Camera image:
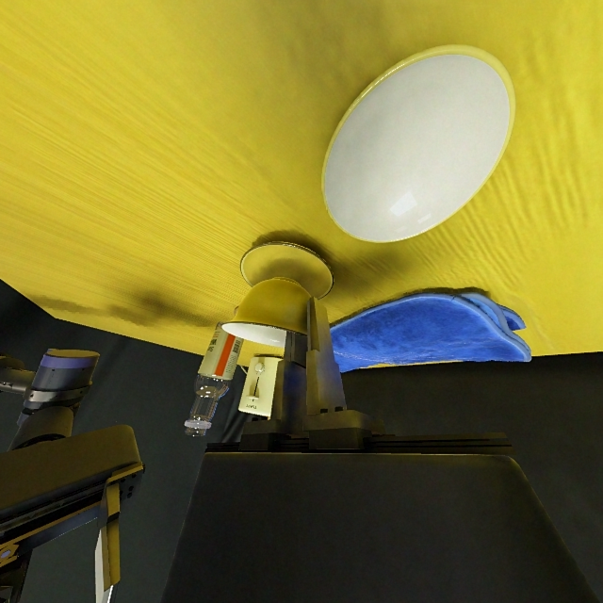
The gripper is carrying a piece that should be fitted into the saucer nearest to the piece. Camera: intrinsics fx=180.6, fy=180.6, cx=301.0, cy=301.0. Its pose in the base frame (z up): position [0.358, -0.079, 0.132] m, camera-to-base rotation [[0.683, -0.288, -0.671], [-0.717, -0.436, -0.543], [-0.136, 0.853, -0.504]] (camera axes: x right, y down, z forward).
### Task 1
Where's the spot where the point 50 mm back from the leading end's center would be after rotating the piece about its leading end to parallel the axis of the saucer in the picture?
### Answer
[275, 331]

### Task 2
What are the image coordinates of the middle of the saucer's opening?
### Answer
[286, 280]

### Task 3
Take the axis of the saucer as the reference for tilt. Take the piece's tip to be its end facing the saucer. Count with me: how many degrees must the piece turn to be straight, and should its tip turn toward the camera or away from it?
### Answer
8 degrees, away from the camera.

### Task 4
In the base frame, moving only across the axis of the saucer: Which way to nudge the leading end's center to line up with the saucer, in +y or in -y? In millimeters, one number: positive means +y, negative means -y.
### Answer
2.1

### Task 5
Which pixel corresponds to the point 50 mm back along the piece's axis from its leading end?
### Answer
[274, 333]

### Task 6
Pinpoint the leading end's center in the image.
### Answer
[285, 285]

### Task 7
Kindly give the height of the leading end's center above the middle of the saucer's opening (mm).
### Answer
4.3 mm

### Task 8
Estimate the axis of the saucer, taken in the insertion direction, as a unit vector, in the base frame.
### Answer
[0.00, 0.00, -1.00]

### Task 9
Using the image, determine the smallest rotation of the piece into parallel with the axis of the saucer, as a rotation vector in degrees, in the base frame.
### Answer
[-3, 7, 0]

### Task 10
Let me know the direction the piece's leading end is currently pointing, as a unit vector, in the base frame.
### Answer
[0.12, 0.06, -0.99]

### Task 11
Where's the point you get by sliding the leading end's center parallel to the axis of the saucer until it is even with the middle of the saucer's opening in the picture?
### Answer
[286, 282]

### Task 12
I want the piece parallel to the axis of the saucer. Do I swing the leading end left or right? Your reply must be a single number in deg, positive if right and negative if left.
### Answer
-1
